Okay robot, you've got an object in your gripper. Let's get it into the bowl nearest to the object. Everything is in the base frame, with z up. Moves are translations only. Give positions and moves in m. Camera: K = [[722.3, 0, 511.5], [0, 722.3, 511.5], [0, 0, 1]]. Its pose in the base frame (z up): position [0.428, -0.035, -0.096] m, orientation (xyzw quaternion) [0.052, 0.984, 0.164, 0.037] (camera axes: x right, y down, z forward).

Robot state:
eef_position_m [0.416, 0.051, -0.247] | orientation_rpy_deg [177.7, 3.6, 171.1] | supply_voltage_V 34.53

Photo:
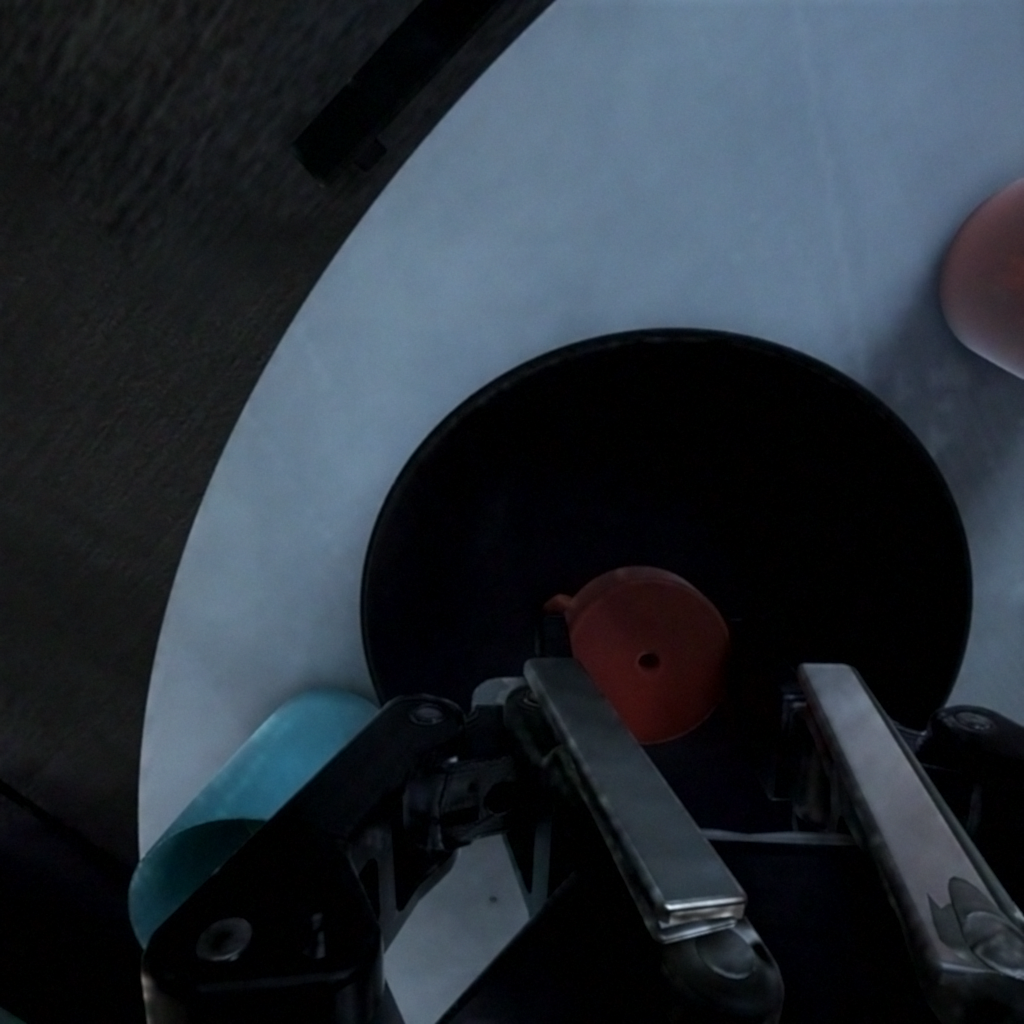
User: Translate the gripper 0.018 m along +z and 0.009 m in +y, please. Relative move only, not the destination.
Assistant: [0.000, 0.009, 0.018]
